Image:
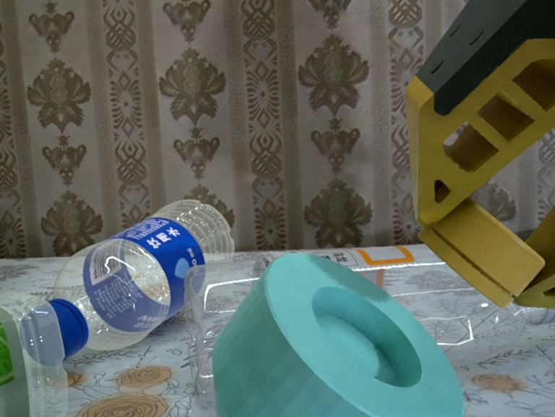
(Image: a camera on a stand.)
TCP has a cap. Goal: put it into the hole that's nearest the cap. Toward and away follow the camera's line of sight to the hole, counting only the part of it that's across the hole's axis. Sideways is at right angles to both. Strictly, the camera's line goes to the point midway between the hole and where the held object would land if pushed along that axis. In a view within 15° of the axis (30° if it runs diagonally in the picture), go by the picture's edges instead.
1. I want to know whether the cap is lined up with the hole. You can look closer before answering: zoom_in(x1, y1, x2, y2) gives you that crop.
zoom_in(255, 117, 555, 417)
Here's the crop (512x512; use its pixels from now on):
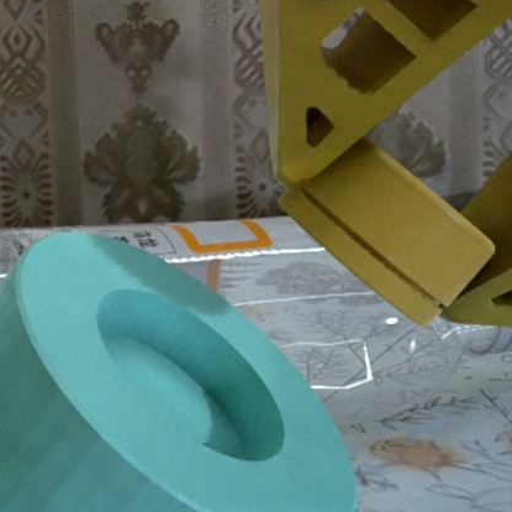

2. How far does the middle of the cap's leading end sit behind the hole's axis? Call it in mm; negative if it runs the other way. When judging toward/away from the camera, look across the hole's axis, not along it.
13

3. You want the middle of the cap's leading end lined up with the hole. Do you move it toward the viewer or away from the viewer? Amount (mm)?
Toward, 13 mm

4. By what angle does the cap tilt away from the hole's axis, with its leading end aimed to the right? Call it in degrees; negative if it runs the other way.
-1

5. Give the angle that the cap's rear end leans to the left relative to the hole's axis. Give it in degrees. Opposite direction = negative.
-1

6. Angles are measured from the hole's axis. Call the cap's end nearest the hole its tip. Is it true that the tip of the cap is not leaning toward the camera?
No

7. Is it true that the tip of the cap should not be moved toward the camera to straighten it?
Yes
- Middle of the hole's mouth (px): (191, 370)
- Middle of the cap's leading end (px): (349, 262)
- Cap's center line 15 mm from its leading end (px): (415, 190)
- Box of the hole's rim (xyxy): [96, 289, 284, 460]
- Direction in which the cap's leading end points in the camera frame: [-0.63, 0.76, 0.16]
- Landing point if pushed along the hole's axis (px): (249, 376)
